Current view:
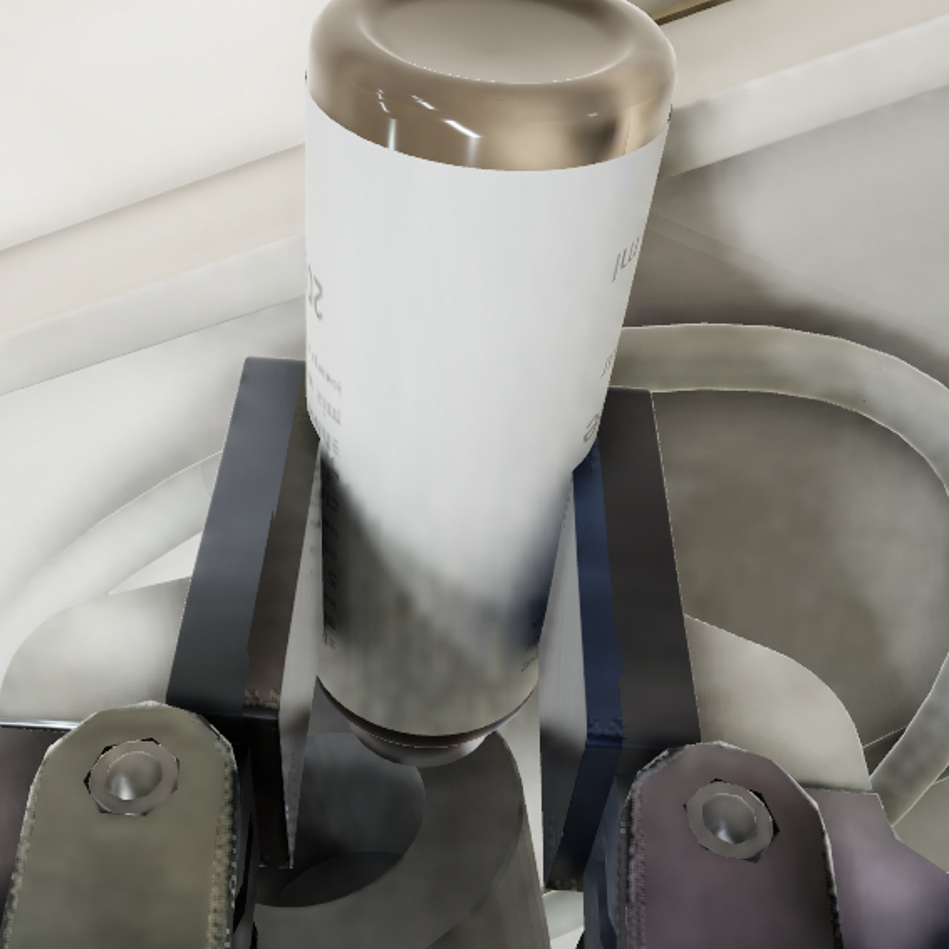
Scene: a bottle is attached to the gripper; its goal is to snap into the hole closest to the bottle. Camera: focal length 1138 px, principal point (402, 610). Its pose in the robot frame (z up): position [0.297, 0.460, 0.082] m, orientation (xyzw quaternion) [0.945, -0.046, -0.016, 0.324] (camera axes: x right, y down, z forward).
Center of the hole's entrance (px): (313, 813)
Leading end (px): (419, 705)
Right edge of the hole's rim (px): (422, 780)
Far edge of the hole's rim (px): (296, 739)
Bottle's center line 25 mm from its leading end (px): (437, 538)
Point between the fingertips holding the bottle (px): (443, 460)
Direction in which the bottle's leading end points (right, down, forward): [-0.06, 0.67, 0.74]
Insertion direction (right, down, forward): [0.19, 0.78, 0.60]
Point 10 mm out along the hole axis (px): (292, 752)
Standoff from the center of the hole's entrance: 11.8 mm
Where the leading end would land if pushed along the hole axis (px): (437, 780)

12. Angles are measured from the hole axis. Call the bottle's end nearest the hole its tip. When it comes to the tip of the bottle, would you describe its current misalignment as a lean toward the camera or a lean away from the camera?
Away

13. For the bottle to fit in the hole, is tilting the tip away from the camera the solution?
No

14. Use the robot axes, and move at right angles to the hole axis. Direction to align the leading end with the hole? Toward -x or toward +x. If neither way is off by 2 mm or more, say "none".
-x

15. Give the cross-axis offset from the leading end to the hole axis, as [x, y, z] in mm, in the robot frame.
[-14.3, -1.3, 2.6]

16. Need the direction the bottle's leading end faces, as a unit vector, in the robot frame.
[-0.15, -0.97, -0.17]

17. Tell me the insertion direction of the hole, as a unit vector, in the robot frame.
[0.09, -1.00, 0.00]

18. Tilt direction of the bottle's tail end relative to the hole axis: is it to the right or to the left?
Right

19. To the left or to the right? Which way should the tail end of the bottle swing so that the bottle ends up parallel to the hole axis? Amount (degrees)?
Left, 11 degrees
